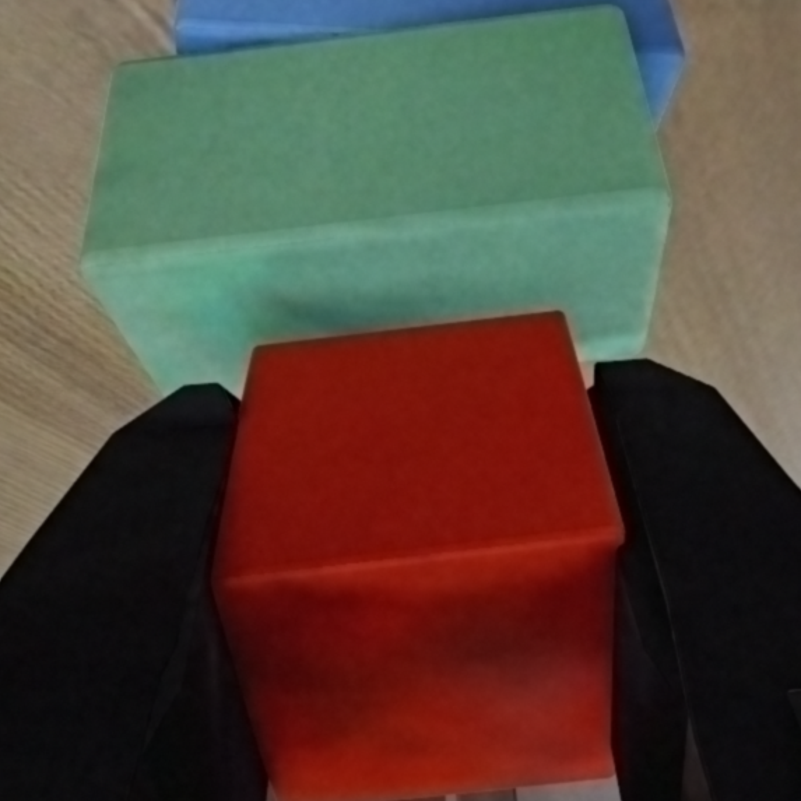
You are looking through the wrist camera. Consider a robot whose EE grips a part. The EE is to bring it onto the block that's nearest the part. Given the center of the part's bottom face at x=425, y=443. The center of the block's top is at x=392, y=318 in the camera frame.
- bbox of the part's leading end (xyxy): [250, 306, 574, 560]
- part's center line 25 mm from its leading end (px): x=434, y=648
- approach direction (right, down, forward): [-0.08, -0.82, 0.56]
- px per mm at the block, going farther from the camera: 5.2
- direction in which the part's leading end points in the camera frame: [-0.07, -0.53, 0.85]
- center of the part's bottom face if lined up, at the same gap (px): x=398, y=441
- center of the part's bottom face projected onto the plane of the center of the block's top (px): x=417, y=320
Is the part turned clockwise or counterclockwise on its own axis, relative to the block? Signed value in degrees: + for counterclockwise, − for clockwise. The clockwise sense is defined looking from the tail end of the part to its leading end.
-1
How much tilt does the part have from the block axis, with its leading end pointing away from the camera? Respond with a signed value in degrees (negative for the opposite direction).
24
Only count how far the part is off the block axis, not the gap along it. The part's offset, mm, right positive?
2.7 mm
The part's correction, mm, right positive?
-2.7 mm
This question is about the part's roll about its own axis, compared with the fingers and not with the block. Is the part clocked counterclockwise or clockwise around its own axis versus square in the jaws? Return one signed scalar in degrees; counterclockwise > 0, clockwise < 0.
2
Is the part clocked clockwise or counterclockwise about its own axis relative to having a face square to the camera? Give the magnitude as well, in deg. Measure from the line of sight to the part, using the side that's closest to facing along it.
counterclockwise, 5 deg
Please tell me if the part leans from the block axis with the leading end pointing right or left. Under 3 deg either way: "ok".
ok
